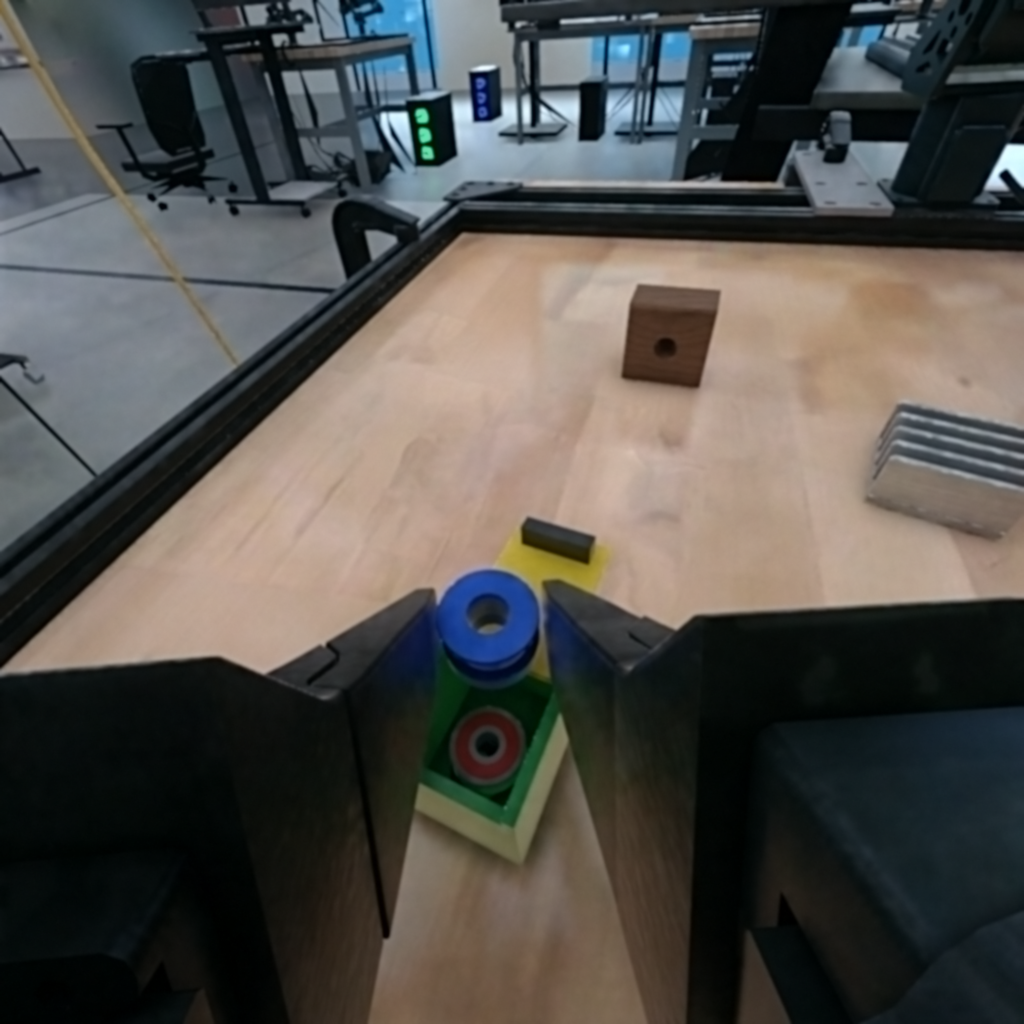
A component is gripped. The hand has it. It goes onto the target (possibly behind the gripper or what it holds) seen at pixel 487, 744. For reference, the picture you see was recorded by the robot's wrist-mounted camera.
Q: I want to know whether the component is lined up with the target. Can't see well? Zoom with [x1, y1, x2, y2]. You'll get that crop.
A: [360, 550, 680, 870]
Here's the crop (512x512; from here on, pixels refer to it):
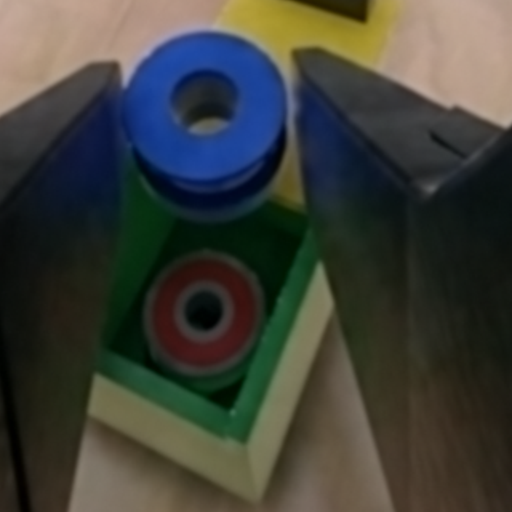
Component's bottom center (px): [212, 148]
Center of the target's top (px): [203, 310]
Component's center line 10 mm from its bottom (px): [207, 115]
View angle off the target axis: 20.5°
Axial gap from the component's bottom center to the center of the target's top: 31 mm
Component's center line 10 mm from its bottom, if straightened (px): [205, 107]
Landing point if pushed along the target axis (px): [228, 248]
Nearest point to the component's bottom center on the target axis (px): [181, 217]

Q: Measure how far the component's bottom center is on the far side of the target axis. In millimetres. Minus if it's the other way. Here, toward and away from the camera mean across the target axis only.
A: 9

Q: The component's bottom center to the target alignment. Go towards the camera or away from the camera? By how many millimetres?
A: Towards, 9 mm

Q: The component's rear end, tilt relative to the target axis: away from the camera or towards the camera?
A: Towards
